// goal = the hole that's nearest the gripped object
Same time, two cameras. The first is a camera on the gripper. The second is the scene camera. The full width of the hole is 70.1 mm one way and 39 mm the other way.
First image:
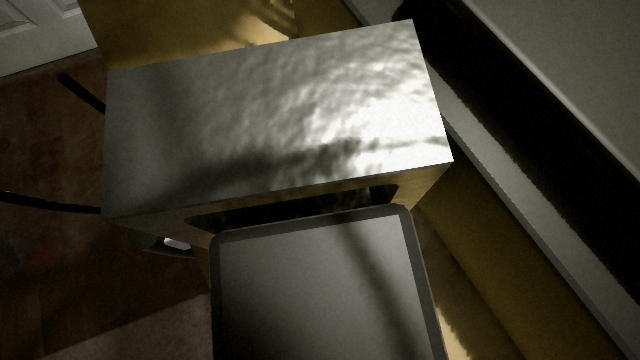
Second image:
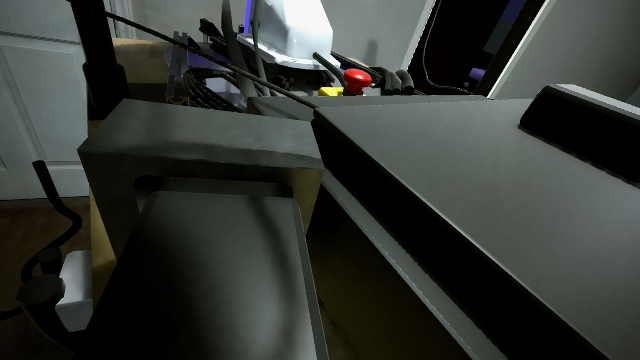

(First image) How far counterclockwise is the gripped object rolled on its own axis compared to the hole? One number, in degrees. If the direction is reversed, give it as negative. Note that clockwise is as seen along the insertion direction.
-1
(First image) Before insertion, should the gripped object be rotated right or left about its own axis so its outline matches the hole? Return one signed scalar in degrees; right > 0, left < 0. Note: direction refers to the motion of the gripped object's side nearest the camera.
-1
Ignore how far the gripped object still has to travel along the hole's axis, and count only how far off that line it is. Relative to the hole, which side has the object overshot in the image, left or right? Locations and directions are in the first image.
Right
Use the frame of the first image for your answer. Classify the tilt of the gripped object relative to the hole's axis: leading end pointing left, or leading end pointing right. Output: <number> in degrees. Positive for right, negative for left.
0
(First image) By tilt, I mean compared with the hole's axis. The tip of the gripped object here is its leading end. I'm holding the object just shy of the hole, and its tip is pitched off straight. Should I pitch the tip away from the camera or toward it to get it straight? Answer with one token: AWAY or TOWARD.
TOWARD
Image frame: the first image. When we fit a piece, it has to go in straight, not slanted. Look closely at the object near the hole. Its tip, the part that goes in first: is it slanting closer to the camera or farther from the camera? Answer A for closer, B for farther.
B
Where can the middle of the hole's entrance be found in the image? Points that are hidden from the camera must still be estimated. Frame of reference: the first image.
[296, 213]
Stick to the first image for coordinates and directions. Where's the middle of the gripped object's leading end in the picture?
[310, 224]
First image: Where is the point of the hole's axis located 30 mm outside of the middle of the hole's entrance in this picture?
[308, 301]
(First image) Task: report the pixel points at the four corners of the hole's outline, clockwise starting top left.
[175, 218], [402, 181], [386, 209], [219, 236]
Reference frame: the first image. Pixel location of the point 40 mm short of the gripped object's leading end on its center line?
[329, 349]
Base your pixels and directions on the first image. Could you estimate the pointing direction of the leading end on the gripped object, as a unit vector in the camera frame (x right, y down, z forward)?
[-0.15, -0.93, 0.35]
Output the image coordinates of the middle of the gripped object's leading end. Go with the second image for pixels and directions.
[228, 217]
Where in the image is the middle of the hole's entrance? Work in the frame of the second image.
[219, 210]
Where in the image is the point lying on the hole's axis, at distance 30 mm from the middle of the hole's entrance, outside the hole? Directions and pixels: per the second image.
[211, 262]
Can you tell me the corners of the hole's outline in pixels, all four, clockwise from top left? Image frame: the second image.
[130, 174], [295, 184], [284, 236], [145, 235]
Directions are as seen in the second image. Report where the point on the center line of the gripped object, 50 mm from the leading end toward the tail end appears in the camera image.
[217, 319]
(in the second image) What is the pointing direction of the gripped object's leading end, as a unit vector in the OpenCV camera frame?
[-0.19, -0.59, 0.78]
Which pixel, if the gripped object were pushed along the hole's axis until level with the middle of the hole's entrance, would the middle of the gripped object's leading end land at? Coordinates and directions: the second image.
[229, 210]
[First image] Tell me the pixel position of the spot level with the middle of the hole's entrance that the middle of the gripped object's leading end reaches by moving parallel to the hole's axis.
[308, 211]
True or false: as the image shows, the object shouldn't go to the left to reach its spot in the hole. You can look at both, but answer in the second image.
False
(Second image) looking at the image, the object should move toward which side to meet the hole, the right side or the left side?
the left side
